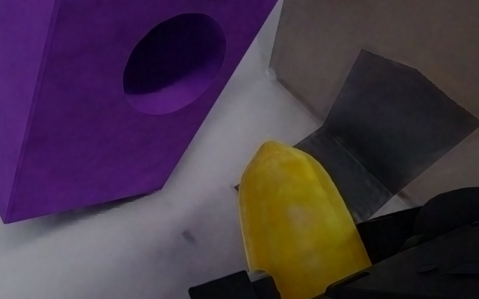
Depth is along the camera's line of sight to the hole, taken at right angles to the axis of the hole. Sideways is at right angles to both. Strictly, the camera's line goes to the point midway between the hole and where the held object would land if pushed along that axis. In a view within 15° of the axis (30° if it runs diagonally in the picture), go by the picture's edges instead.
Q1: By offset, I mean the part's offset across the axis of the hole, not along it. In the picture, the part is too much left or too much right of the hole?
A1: Too much right

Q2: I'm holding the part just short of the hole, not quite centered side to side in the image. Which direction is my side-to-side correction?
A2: Leftward.

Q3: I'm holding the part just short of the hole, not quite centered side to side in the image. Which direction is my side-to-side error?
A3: Rightward.

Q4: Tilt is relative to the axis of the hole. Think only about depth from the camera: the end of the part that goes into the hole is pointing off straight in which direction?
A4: Toward the camera

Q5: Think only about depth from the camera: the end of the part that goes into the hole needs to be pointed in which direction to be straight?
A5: Away from the camera

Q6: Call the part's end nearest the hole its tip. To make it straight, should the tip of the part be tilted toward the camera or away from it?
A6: The tip should be tilted 8° away from the camera.

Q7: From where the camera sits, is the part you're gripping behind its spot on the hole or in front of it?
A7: Behind

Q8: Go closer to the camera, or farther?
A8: Closer.

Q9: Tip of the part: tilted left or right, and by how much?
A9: Right by 23°

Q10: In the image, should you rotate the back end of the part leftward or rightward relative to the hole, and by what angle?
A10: Rightward, 23°
